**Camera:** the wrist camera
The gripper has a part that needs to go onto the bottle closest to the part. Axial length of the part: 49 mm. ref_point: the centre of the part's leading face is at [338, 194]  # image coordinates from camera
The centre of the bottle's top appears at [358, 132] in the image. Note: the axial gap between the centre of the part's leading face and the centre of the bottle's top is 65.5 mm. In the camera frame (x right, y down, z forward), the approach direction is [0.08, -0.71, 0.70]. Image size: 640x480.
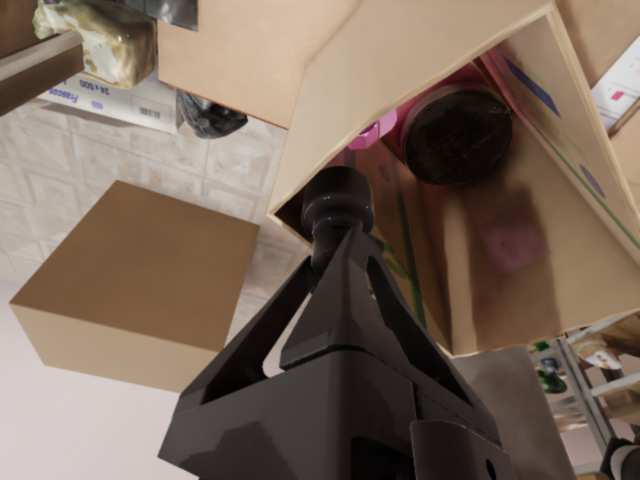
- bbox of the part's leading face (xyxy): [305, 166, 372, 219]
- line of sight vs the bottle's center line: 27 deg
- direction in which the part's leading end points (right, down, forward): [0.06, -0.71, 0.70]
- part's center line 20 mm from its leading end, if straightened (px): [337, 220]
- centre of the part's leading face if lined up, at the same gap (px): [358, 192]
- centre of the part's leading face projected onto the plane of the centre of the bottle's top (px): [342, 134]
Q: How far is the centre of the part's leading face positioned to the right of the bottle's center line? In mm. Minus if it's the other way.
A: -10.2
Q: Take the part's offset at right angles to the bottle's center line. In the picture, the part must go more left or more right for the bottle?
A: More right
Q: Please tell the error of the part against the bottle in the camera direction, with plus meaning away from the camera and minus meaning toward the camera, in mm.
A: +1.6 mm
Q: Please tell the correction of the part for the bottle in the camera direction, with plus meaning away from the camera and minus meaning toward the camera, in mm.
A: -1.6 mm
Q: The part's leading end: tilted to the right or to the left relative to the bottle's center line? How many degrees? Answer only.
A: 1 deg left
